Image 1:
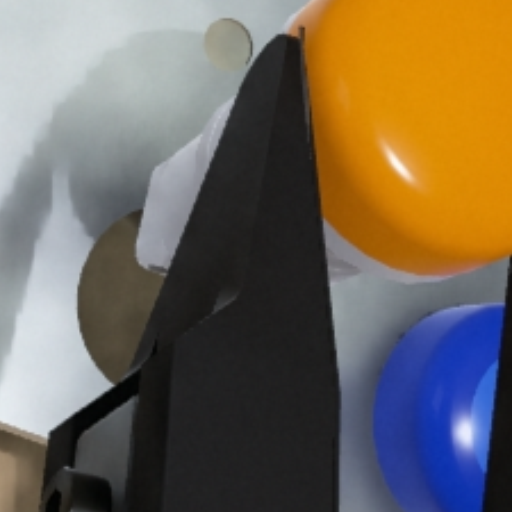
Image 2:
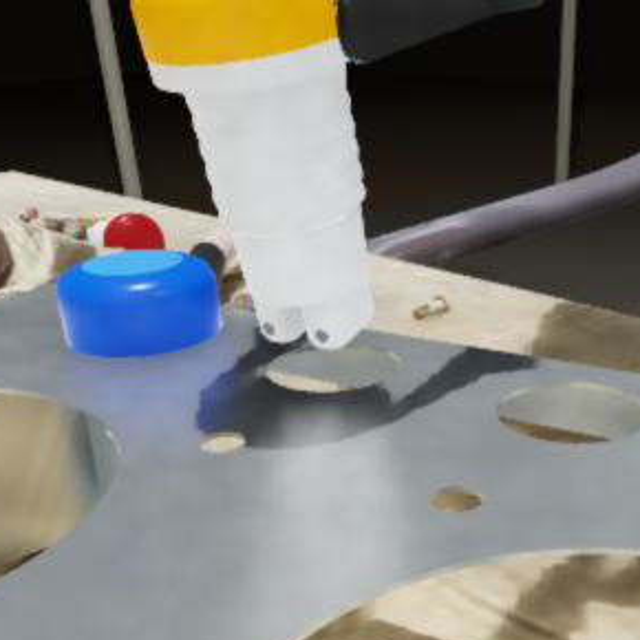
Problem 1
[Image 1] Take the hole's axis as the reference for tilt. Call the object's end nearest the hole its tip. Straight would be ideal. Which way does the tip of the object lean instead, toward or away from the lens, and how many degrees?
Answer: Toward the lens, 5.9°
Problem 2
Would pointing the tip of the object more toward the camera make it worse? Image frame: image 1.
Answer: Yes
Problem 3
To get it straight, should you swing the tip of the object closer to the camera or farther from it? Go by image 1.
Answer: farther
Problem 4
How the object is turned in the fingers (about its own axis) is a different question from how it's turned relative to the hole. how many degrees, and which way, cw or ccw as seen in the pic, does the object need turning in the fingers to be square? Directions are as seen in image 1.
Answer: 2.3° ccw
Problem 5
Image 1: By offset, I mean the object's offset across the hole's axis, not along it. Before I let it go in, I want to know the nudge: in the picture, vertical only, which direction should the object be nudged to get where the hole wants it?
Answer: Down
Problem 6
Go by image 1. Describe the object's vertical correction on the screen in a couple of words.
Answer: Move it down
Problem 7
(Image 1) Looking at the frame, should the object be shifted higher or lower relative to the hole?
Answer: Lower
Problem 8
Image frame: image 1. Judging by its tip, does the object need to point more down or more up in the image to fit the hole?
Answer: up
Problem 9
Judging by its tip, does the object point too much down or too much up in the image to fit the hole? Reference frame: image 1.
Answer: down
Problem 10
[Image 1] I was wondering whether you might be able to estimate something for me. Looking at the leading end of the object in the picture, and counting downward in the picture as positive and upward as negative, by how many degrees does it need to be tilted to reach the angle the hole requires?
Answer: -8.5°
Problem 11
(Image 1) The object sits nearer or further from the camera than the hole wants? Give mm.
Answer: Further, 0.8 mm.
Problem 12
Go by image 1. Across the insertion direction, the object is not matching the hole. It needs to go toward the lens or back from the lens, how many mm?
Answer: Toward the lens, 0.8 mm.
